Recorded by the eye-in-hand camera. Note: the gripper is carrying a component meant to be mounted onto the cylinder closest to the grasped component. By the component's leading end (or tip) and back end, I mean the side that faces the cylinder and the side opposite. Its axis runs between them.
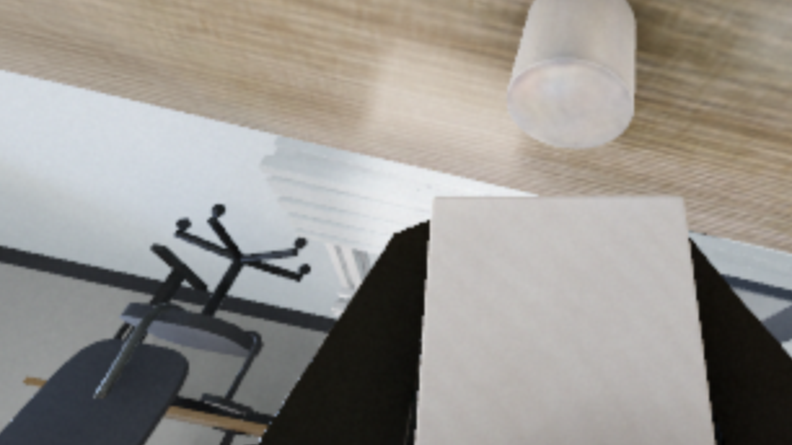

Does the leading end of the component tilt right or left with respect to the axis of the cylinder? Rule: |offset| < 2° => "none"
Left
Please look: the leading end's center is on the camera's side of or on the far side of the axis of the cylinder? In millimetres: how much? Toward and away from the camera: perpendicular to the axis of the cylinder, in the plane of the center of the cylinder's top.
0 mm
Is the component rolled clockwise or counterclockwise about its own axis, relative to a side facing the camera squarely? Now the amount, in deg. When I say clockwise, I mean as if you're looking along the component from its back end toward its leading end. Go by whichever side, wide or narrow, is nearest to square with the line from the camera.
4° clockwise
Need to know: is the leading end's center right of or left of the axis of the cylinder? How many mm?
2 mm left
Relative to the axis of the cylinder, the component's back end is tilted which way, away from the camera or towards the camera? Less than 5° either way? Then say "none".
Away
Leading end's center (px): (540, 229)
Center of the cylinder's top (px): (568, 109)
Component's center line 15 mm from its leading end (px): (541, 318)
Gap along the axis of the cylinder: 31 mm
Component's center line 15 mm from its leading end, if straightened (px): (527, 312)
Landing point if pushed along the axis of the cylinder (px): (560, 107)
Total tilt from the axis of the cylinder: 23°
